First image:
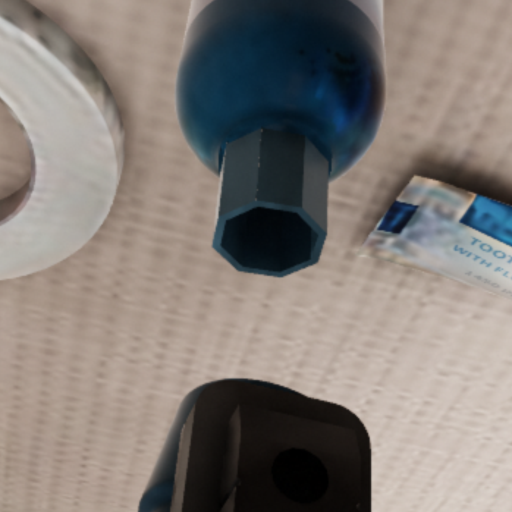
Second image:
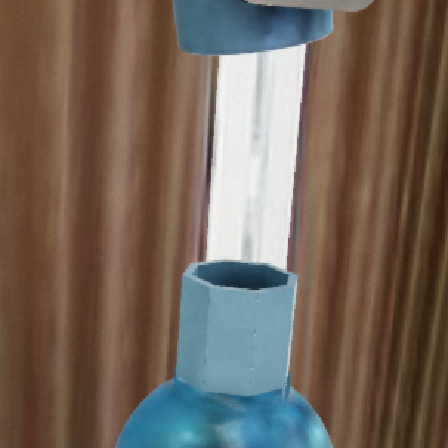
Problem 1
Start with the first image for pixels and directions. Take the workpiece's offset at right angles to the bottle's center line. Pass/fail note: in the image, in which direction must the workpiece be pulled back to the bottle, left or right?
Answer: Left

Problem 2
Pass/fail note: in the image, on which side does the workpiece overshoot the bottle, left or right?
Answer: Right

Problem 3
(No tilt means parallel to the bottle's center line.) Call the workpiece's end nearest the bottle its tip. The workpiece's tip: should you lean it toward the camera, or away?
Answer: toward

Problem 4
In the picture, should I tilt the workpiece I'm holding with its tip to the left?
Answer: Yes

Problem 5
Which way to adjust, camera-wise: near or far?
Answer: Far.
